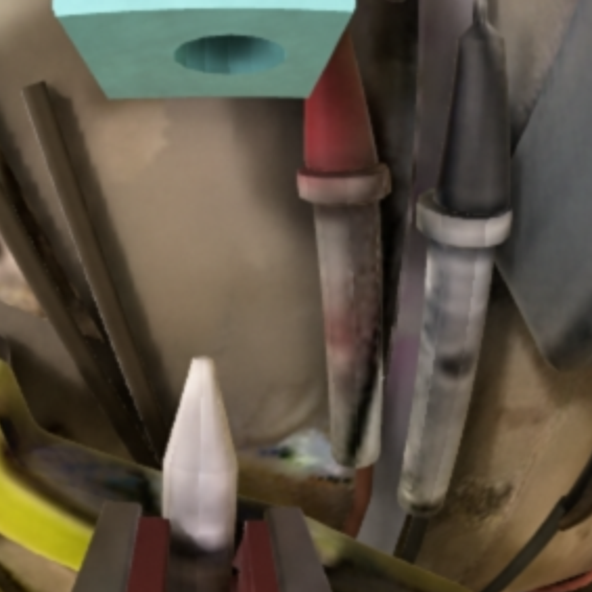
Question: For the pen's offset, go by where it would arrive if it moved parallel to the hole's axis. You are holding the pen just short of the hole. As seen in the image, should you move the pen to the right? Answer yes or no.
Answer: Yes
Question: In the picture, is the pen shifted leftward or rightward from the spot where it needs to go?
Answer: It's shifted leftward.
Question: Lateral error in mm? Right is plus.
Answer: -2.6 mm
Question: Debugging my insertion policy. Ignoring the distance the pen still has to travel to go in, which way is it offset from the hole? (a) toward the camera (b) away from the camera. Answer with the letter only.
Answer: b
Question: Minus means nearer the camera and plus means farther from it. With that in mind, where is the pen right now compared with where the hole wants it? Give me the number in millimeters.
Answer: +7.3 mm
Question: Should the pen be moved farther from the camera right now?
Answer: No
